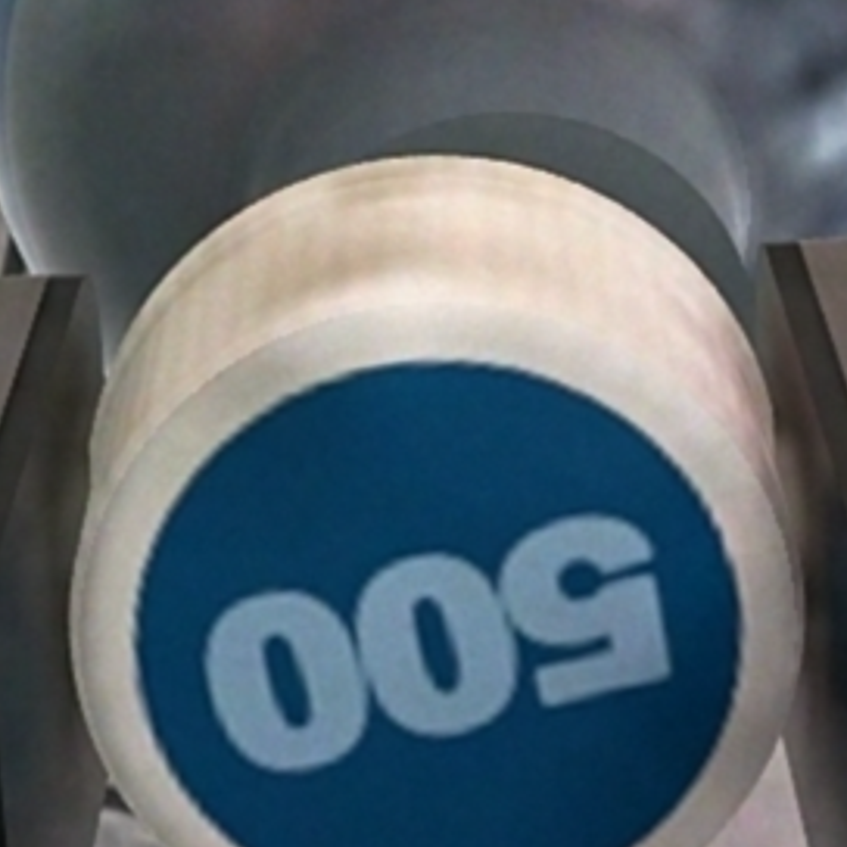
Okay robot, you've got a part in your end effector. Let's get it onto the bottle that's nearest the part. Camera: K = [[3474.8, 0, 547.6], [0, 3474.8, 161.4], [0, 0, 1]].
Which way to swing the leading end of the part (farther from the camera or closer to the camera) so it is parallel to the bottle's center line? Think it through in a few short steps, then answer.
If it were straight, the part would be seen about 25° from end-on
It's seen about 23° from end-on
Its back end leans 25 - 23 = 2° closer to the camera, so its leading end points farther from the camera
=> Closer
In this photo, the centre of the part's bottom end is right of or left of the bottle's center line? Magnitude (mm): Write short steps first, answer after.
Leading end at [435, 482], bottle at [506, 350]
Gap along the axis ≈ 14.9 mm
Pushed straight on, it lands at [427, 355]
Its miss has a component of 79.5 px left
Scale that way ≈ 20.21 px/mm
Offset = 79.5 / 20.21 = 3.9 mm
=> Left, 3.9 mm
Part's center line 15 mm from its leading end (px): [438, 623]
